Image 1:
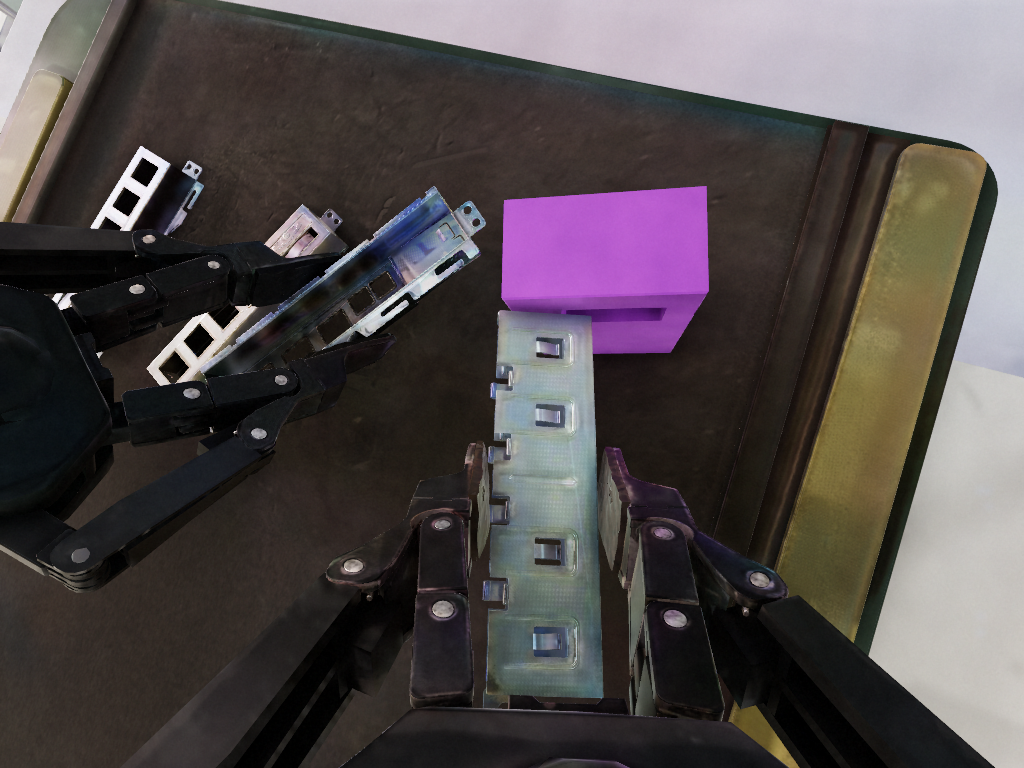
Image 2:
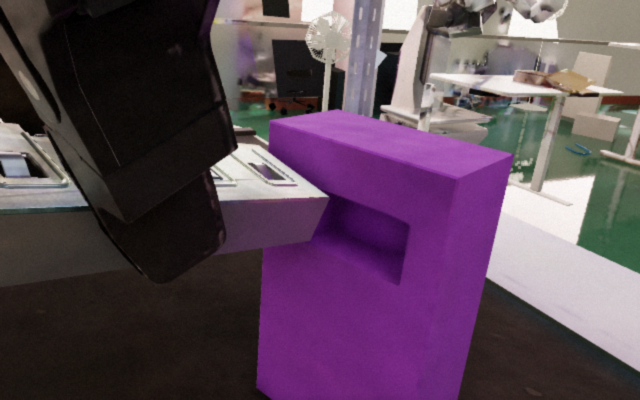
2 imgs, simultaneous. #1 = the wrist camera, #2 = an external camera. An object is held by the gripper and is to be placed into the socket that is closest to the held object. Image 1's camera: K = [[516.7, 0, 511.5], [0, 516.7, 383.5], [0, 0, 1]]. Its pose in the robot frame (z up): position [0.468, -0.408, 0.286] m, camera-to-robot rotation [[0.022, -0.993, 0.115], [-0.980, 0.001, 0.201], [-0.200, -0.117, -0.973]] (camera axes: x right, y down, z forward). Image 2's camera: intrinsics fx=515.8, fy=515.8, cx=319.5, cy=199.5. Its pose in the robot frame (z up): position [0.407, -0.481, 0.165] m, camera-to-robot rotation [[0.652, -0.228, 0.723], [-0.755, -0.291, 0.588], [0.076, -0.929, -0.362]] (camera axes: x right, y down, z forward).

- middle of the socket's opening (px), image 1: (612, 315)
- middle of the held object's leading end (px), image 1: (542, 318)
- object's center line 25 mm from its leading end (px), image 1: (541, 386)
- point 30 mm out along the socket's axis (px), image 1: (612, 400)
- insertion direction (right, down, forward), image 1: [0.02, -0.99, 0.11]
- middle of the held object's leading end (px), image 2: (285, 191)
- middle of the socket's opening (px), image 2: (351, 232)
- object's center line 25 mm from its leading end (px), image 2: (222, 193)
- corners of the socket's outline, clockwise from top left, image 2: (306, 183), (410, 222), (399, 287), (302, 241)
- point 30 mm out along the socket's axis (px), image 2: (273, 267)
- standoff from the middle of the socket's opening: 2 mm
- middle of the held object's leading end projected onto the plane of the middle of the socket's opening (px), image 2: (290, 190)
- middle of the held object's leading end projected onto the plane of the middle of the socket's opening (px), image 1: (542, 313)
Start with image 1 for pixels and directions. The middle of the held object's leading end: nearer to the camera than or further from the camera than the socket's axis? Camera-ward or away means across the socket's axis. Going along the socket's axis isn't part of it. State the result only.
nearer
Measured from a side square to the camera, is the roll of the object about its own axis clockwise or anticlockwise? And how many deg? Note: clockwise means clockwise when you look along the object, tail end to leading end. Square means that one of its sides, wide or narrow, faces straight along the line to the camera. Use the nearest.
6° clockwise
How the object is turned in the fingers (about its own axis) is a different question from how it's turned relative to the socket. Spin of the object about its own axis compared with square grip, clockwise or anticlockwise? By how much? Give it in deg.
4° clockwise
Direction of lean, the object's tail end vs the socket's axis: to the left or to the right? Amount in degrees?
0°
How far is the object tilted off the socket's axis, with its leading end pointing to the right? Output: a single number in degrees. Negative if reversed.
0
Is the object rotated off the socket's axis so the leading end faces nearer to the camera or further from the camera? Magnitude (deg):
12° further
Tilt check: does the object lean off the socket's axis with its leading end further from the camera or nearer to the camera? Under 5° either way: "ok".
further
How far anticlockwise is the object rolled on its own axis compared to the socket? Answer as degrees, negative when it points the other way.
-14
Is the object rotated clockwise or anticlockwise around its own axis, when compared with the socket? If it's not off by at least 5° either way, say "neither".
clockwise
